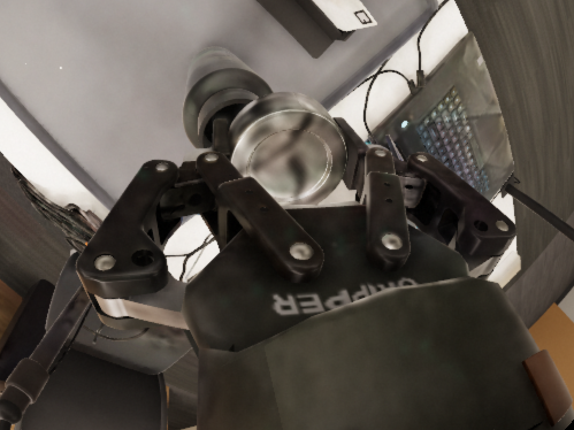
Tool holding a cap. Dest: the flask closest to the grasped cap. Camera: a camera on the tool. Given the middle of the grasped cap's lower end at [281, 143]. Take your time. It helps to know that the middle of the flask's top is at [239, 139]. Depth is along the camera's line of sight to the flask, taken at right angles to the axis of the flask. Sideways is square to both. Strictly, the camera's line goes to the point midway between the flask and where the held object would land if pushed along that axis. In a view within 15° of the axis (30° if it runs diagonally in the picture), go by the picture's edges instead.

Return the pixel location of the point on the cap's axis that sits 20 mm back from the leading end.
[289, 165]
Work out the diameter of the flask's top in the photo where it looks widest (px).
83 px
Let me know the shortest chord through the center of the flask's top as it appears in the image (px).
76 px
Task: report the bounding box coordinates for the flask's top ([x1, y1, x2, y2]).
[198, 98, 279, 175]
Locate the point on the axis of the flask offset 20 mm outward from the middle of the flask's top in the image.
[244, 152]
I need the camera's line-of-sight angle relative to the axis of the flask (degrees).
22°
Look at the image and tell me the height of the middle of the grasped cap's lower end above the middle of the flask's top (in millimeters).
28.9 mm
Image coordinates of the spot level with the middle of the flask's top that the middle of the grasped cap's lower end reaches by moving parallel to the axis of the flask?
[269, 126]
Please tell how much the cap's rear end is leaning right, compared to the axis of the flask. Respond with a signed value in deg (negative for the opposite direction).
-7
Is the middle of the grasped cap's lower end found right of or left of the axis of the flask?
Right
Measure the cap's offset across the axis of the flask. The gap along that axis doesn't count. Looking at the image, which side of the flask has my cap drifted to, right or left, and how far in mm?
Right, 19.1 mm
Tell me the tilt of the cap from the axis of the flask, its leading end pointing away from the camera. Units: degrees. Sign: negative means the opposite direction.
-5
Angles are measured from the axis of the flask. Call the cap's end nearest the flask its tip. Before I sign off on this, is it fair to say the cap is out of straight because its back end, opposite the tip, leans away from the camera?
Yes
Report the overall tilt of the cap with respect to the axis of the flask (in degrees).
9°
